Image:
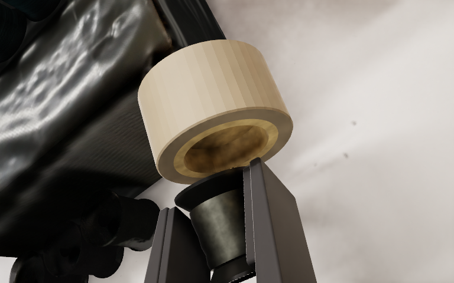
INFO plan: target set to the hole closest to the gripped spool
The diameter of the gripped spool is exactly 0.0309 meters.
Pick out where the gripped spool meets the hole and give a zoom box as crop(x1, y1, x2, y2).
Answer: crop(100, 13, 370, 283)
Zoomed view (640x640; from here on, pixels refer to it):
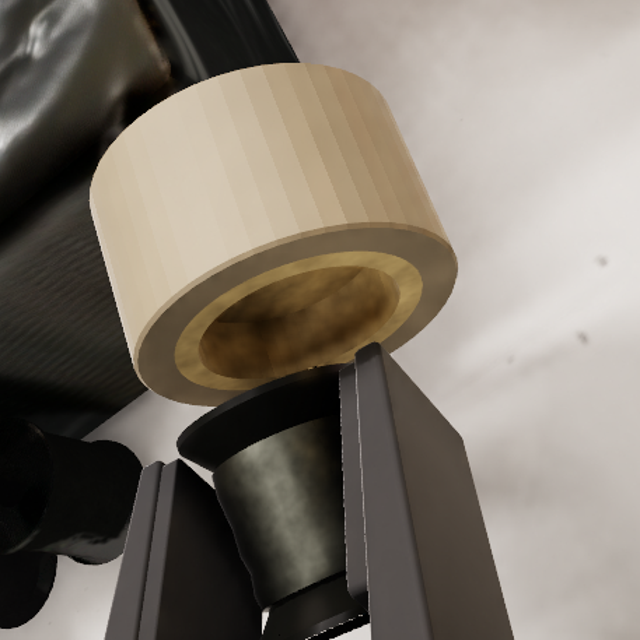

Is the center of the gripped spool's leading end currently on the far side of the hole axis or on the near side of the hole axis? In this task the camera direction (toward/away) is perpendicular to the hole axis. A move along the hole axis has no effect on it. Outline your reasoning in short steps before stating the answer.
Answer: Leading end at (271, 409), hole at (300, 326)
Gap along the axis ≈ 7.8 mm
Pushed straight in, it lands at (257, 365)
Its miss has a component of 23.4 px to the far side
Scale that way ≈ 2.8 px/mm
Offset = 23.4 / 2.8 = 8.4 mm
Answer: Far side

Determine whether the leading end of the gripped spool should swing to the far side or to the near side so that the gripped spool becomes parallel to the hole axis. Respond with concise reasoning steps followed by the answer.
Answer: If it were straight, the gripped spool would be seen about 67° from end-on
It's seen about 76° from end-on
Its back end leans 76 - 67 = 9° to the far side, so its leading end points to the near side
Answer: Far side

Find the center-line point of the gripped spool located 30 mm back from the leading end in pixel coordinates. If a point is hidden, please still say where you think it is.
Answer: (347, 596)

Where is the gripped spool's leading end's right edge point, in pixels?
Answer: (365, 371)

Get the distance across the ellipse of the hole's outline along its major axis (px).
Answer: 211 px

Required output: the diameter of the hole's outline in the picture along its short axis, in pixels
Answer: 93 px

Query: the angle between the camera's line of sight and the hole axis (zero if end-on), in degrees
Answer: 64 deg

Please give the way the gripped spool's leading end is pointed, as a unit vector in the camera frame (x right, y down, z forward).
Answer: [-0.37, -0.87, 0.31]

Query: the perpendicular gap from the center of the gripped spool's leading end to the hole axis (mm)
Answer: 11.7 mm
